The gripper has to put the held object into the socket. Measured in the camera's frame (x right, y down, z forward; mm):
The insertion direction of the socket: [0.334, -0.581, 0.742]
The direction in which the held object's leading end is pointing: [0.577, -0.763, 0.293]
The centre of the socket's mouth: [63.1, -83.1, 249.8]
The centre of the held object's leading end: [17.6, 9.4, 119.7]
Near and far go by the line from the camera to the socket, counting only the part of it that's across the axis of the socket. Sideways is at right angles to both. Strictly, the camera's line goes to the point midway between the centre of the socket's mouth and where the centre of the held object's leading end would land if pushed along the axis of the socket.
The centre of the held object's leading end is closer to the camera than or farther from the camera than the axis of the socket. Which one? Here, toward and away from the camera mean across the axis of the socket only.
closer
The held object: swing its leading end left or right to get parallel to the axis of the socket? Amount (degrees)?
left, 12.4 degrees
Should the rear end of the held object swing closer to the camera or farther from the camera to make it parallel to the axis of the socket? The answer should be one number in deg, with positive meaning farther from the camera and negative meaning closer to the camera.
-29.1
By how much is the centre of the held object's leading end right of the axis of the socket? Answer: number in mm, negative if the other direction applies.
9
